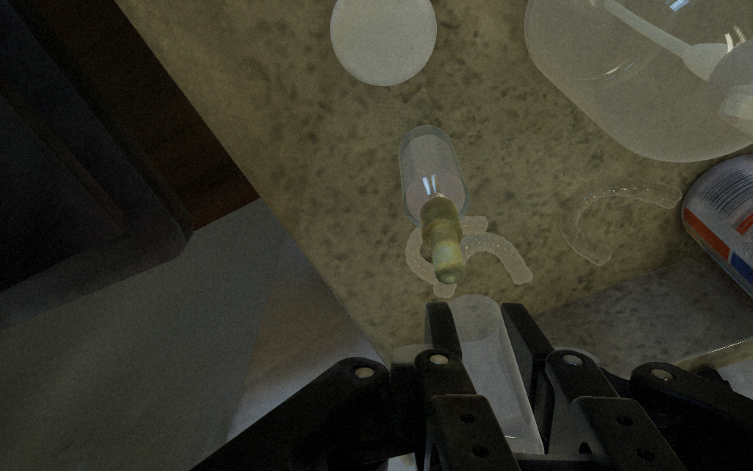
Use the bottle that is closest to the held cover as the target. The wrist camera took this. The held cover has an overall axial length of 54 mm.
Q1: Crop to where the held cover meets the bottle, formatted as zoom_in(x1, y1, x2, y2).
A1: zoom_in(310, 181, 600, 471)
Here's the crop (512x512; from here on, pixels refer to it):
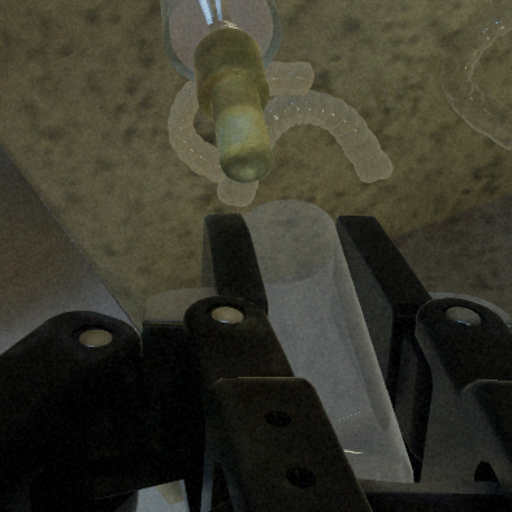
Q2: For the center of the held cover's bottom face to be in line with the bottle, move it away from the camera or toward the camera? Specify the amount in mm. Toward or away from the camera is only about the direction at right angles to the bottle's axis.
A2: 4 mm away
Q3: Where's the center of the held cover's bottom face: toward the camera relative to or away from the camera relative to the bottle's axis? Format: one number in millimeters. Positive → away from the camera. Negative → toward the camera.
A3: -4
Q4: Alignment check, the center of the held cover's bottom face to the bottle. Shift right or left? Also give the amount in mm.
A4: 4 mm left
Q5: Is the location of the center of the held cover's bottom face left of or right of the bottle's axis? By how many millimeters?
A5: 4 mm right
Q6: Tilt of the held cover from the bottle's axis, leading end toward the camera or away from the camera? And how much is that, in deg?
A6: 2° away
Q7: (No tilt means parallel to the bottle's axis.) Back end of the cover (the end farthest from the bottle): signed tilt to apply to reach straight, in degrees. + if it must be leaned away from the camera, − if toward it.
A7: 2°
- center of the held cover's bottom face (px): x=282, y=243
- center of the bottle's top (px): x=247, y=164
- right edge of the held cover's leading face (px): x=338, y=232
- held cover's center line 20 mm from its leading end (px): x=300, y=317
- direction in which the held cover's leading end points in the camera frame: [0.01, -0.50, 0.87]
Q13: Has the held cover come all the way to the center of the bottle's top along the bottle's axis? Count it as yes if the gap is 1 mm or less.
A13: no
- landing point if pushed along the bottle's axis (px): x=261, y=148
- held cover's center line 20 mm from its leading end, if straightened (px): x=299, y=320
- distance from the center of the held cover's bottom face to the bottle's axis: 5 mm
